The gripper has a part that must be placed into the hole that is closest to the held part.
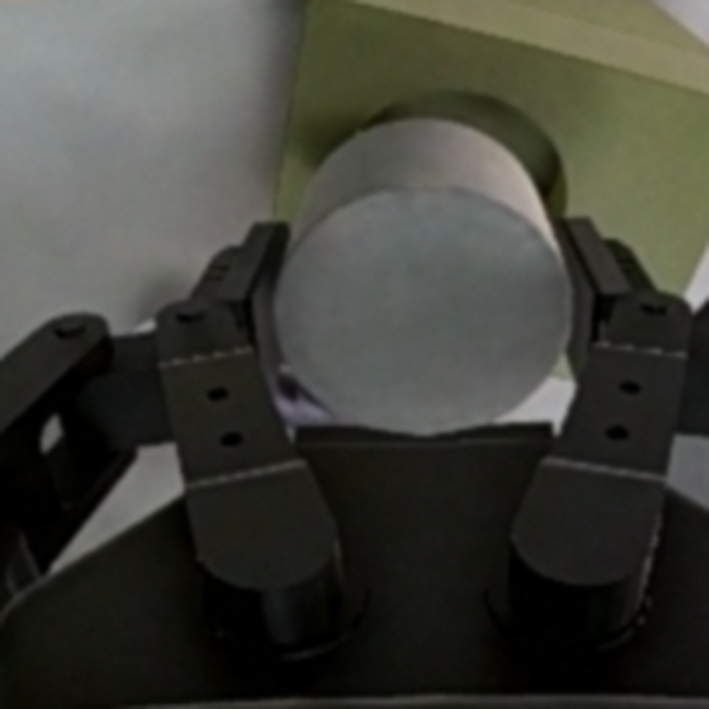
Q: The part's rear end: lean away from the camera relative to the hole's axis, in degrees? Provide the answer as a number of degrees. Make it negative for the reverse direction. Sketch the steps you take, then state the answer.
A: If it were straight, the part would be seen about 33° from end-on
It's seen about 26° from end-on
Its rear end leans 33 - 26 = 7° nearer to the camera, so its leading end points further from the camera
So: -7

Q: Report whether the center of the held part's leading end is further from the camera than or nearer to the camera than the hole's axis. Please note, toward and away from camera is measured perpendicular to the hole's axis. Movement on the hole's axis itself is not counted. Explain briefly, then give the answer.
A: Leading end at (420, 234), hole at (452, 197)
Gap along the axis ≈ 15.1 mm
Pushed straight in, it lands at (426, 200)
Its miss has a component of 6.5 px further from the camera
Scale that way ≈ 3.66 px/mm
Offset = 6.5 / 3.66 = 1.8 mm
So: Further

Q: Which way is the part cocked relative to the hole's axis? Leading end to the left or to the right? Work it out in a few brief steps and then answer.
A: Leading end at (420, 234)
30 mm back along its center line: (422, 304)
If it were straight, that would be at (405, 319)
The difference has a component of 15.0 px to the right
At about 5.37 px/mm, that's 15.0 / 5.37 = 2.8 mm
Its rear end leans asin(2.8 / 30) = 5° that way, so its leading end points to the left
So: Left

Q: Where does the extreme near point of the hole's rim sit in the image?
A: (468, 91)

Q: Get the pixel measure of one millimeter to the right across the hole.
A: 4.2
